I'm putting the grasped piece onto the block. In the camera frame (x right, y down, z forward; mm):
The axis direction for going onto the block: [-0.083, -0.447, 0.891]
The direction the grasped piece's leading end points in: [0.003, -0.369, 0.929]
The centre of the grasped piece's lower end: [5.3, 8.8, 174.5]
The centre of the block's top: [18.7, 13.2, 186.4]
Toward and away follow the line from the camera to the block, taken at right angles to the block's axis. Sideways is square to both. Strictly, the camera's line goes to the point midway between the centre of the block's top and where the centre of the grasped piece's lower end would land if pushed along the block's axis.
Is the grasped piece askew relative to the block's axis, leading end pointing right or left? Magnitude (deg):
right, 3°

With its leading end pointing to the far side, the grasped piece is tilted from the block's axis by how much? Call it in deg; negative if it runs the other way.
6

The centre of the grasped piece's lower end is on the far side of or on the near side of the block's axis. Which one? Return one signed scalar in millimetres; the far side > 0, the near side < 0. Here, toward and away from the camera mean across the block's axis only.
-12.7

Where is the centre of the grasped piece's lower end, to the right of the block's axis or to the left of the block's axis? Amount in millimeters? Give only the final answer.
left, 11.2 mm
